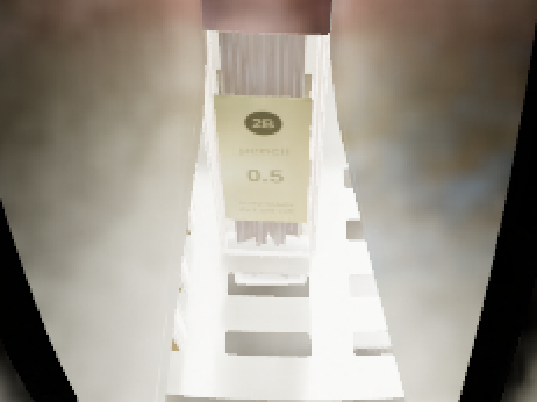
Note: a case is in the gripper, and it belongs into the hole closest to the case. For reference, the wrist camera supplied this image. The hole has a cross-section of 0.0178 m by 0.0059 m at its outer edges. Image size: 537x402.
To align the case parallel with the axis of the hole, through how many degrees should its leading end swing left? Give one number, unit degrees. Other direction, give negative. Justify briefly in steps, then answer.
Leading end at (268, 246)
50 mm back along its center line: (263, 83)
If it were straight, that would be at (266, 118)
The difference has a component of 3.4 px left
At about 7.09 px/mm, that's 3.4 / 7.09 = 0.5 mm
Its tail end leans asin(0.5 / 50) = 1° that way, so its leading end points right
Answer: 1
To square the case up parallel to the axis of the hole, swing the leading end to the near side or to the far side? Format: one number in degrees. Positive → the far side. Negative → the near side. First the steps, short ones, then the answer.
Leading end at (268, 246)
50 mm back along its center line: (263, 83)
If it were straight, that would be at (266, 118)
The difference has a component of 36.2 px to the far side
At about 5.75 px/mm, that's 36.2 / 5.75 = 6.3 mm
Its tail end leans asin(6.3 / 50) = 7° that way, so its leading end points to the near side
Answer: 7
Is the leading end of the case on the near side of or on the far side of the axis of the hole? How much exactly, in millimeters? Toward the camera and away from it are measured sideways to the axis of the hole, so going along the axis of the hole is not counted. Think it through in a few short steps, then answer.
Leading end at (268, 246), hole at (268, 285)
Gap along the axis ≈ 20.4 mm
Pushed straight in, it lands at (269, 278)
Its miss has a component of 7.1 px to the far side
Scale that way ≈ 4.08 px/mm
Offset = 7.1 / 4.08 = 1.7 mm
Answer: Far side, 1.7 mm
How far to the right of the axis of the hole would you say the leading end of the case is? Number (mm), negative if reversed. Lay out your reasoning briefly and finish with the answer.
Leading end at (268, 246), hole at (268, 285)
Gap along the axis ≈ 20.4 mm
Pushed straight in, it lands at (269, 278)
Its miss has a component of 1.0 px right
Scale that way ≈ 4.68 px/mm
Offset = 1.0 / 4.68 = 0.2 mm
Answer: 0.2
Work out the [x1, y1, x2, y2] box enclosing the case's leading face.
[220, 232, 315, 259]
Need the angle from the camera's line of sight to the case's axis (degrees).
29 degrees
